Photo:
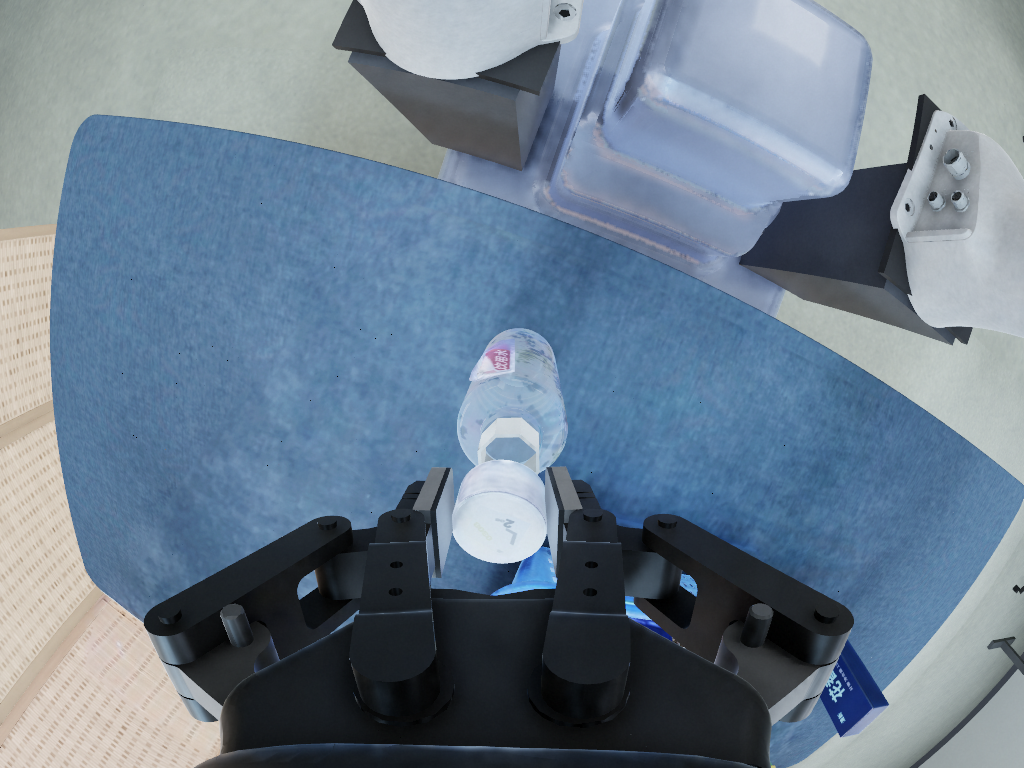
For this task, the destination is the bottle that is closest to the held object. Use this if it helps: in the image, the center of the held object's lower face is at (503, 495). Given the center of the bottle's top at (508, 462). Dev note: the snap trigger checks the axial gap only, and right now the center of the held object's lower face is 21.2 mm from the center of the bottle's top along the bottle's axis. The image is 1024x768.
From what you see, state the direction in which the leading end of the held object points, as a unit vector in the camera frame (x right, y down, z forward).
[0.06, -0.37, 0.93]
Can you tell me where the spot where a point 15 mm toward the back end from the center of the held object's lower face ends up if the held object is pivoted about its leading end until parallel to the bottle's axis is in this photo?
(501, 517)
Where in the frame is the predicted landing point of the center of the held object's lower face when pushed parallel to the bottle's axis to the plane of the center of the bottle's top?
(506, 468)
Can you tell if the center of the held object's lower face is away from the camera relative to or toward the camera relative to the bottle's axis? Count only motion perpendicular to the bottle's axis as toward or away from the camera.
away
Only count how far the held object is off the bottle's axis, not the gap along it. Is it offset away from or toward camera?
Away
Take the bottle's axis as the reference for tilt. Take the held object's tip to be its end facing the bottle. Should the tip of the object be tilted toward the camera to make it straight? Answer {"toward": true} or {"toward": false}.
{"toward": false}
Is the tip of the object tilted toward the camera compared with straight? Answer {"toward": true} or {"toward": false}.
{"toward": true}
